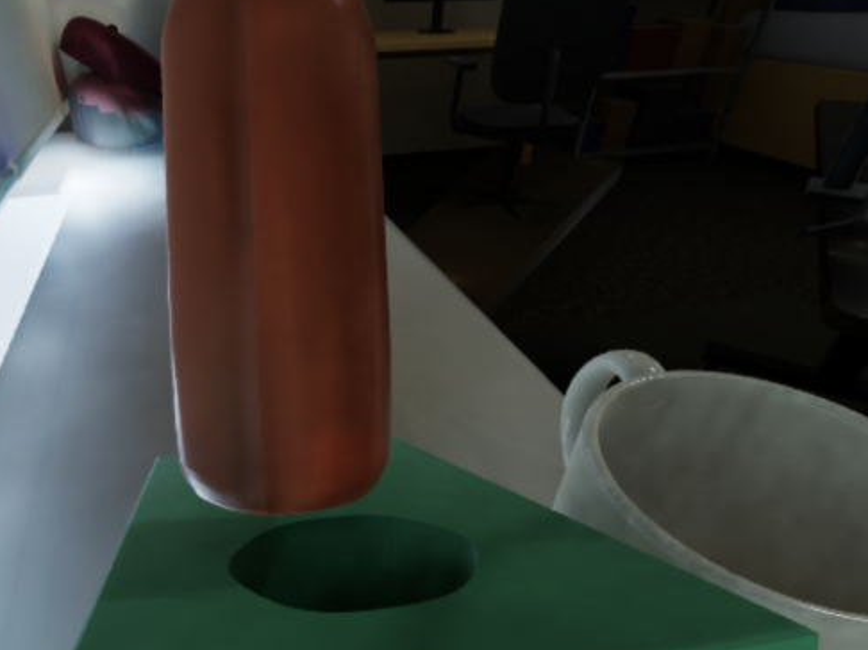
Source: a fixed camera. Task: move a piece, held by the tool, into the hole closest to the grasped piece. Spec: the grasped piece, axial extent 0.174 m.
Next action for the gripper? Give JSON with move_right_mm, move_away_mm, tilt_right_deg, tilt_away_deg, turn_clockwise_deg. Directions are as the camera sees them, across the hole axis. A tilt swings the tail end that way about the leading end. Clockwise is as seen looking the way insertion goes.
{"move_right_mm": 9.6, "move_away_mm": -4.4, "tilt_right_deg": -1, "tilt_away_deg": 6, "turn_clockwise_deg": 0}
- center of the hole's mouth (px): (352, 552)
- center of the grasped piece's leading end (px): (288, 481)
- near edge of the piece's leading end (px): (283, 520)
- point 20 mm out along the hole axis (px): (347, 425)
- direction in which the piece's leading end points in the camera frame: [0.03, 0.98, 0.21]
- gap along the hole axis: 11 mm
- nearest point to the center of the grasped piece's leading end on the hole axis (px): (350, 485)
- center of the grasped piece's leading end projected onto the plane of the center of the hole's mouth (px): (291, 545)
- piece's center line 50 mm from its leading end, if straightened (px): (270, 155)
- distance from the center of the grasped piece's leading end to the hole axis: 11 mm
